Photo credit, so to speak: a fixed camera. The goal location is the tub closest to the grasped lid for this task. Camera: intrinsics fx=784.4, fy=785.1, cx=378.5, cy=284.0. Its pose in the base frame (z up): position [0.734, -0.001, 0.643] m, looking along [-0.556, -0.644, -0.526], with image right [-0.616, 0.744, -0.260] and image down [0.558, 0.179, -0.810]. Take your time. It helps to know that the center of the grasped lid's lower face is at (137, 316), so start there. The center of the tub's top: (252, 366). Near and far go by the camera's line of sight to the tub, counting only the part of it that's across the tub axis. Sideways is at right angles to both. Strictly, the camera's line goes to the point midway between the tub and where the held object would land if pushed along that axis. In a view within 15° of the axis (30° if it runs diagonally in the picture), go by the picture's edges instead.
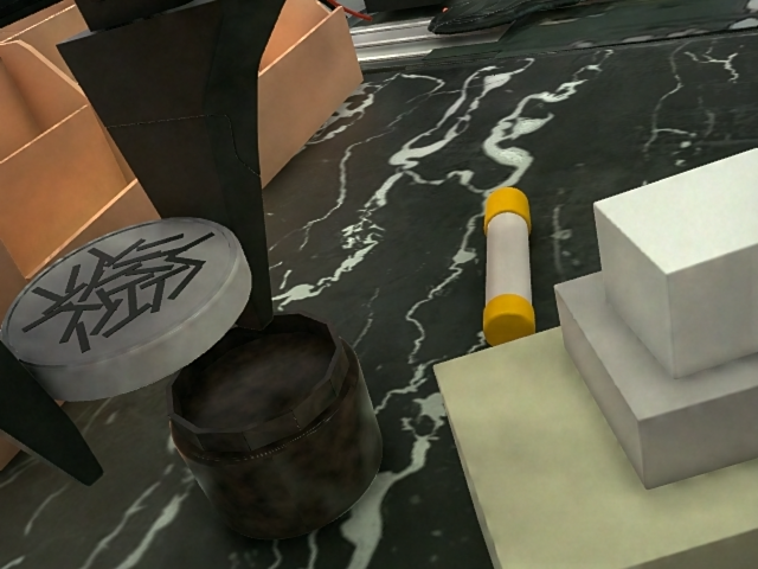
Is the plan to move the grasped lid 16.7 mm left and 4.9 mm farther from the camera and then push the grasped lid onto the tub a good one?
Not yet. That move goes the wrong way. Tilt the grasped lid's back end 3 degrees farther from the camera, pivoting on its leading end. Shift the grasped lid 16.7 mm right and 4.9 mm farther from the camera. Then push it straight on.

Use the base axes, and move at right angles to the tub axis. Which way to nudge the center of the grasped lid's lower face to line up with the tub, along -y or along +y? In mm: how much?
2.6 mm +y

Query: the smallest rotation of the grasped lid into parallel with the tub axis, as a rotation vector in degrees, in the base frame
[3, -1, 0]

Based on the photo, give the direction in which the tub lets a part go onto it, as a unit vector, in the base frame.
[0.00, 0.00, -1.00]

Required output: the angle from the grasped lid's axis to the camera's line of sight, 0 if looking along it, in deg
60

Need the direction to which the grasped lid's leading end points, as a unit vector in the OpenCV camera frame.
[0.23, 0.79, 0.56]

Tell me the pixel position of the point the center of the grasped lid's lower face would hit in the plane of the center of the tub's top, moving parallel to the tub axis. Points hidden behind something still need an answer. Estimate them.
(188, 412)

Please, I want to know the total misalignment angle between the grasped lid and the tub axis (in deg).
3
